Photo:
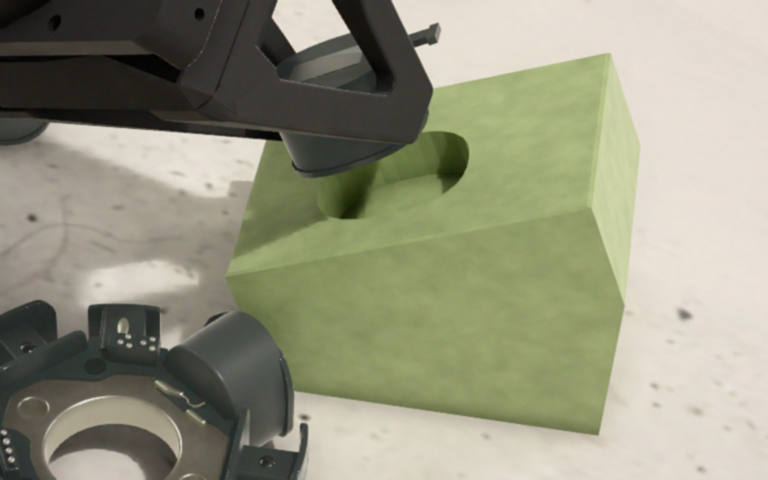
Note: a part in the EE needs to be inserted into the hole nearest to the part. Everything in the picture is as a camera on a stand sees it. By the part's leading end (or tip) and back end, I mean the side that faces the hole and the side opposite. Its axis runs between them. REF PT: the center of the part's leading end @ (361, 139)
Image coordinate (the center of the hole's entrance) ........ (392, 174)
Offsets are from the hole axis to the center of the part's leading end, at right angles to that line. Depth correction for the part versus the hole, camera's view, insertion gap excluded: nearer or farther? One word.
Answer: farther
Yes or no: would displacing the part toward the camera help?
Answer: No
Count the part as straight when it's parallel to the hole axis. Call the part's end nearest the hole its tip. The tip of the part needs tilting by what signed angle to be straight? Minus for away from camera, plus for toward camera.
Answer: -7°
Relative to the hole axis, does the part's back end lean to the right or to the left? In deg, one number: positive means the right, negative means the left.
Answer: -4
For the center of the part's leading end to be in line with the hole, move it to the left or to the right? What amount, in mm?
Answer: 3.8 mm right
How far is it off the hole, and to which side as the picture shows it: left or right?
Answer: 3.8 mm to the left
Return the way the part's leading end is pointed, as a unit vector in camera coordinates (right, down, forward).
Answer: [0.39, 0.82, 0.43]
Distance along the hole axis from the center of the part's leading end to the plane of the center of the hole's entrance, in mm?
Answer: 12.9 mm
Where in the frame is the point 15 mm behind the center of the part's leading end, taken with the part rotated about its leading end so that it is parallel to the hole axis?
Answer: (340, 86)
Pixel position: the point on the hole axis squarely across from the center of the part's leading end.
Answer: (375, 129)
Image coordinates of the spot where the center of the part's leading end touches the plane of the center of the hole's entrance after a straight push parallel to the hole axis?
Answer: (379, 185)
